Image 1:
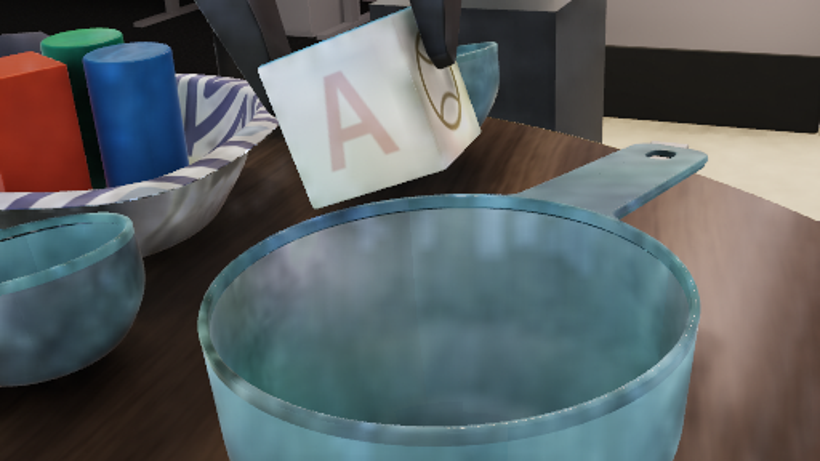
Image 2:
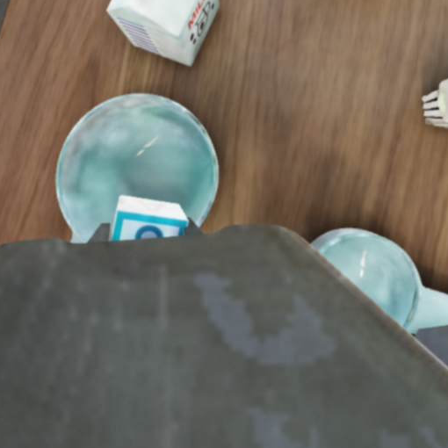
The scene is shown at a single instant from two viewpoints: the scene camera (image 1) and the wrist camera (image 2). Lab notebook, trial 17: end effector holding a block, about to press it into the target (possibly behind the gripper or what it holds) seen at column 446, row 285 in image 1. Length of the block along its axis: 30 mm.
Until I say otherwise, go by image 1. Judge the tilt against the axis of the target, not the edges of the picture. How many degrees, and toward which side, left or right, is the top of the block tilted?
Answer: 17.4 degrees, left

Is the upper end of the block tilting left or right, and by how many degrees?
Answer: Left, 17.4 degrees

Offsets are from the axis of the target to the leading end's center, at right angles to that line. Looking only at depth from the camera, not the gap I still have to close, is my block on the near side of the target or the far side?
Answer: It's on the far side.

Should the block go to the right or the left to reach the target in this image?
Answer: The right

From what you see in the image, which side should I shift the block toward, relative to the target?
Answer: The right

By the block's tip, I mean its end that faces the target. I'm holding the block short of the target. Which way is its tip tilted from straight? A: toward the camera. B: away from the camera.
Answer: A

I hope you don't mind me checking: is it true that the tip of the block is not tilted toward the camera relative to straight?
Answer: No

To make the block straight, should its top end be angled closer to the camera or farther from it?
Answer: It should be angled closer to the camera.
